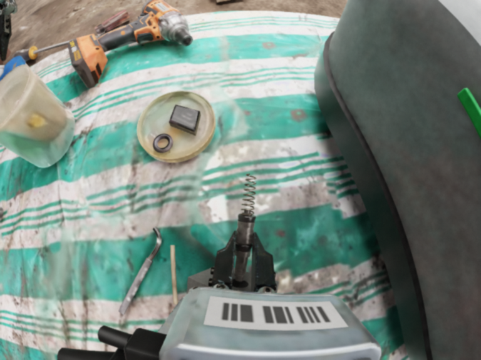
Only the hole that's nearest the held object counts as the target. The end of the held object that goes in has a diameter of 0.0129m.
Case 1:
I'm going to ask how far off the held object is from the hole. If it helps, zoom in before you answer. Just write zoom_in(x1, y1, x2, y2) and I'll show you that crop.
zoom_in(180, 220, 280, 320)
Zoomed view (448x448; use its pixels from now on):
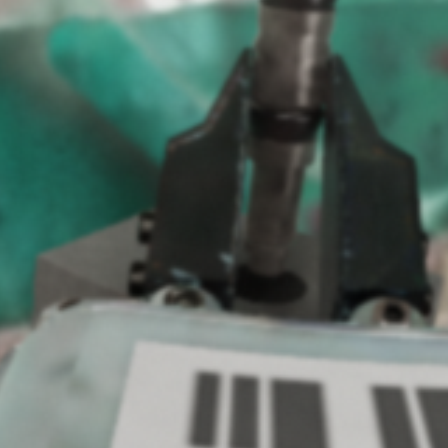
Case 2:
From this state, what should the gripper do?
It's lined up and straight, so guide it straight in.
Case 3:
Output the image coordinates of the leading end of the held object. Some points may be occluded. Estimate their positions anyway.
[266, 267]
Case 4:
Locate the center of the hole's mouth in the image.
[262, 283]
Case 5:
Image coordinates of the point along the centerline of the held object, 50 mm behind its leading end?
[296, 12]
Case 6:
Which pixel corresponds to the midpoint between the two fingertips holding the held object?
[290, 55]
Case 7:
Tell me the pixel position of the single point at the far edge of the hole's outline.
[265, 264]
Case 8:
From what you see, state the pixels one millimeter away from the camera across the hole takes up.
2.3
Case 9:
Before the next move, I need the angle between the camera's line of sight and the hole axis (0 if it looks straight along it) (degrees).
64.2°
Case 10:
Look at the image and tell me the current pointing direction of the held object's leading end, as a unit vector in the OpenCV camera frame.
[-0.11, 0.99, 0.03]
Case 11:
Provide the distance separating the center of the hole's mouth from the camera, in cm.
19.8 cm
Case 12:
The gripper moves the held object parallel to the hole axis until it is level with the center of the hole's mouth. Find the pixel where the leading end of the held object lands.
[264, 282]
